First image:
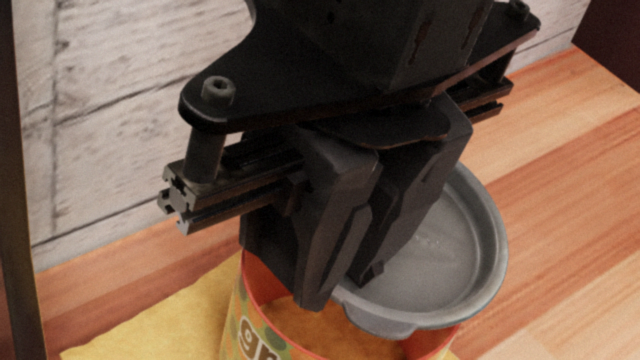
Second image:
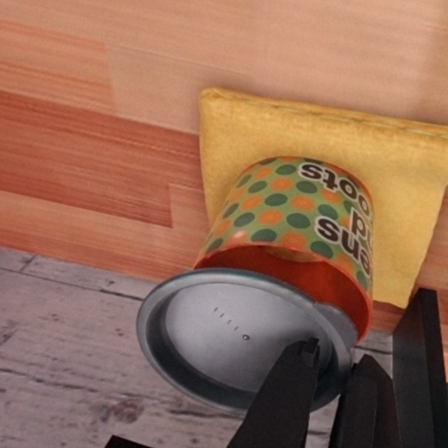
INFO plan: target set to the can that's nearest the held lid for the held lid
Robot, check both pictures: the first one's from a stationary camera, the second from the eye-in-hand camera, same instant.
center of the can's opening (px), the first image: [355, 271]
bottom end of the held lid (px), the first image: [385, 230]
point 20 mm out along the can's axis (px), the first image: [373, 223]
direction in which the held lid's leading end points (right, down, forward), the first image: [-0.30, 0.61, 0.73]
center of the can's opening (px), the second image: [277, 310]
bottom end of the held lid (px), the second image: [247, 339]
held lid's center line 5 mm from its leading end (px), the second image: [243, 352]
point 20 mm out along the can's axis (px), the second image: [264, 364]
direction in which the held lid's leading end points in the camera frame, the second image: [0.13, -0.55, 0.83]
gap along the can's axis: 12.9 mm
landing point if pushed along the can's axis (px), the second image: [257, 306]
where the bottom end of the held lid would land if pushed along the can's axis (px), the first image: [374, 260]
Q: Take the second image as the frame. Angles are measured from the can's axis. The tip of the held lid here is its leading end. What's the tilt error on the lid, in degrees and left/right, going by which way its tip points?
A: 2° right
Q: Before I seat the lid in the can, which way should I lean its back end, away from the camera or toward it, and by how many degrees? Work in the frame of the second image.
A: Away from the camera, by 8 degrees.
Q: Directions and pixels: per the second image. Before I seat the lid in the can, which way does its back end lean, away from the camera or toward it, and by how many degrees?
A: Toward the camera, by 8 degrees.
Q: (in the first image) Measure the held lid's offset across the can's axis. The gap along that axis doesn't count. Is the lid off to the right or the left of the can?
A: It's off to the right.
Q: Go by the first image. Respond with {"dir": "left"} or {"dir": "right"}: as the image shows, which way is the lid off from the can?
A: {"dir": "right"}
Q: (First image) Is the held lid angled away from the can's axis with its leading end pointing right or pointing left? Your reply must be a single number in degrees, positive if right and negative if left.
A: -7
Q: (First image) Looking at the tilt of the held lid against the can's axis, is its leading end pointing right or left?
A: left
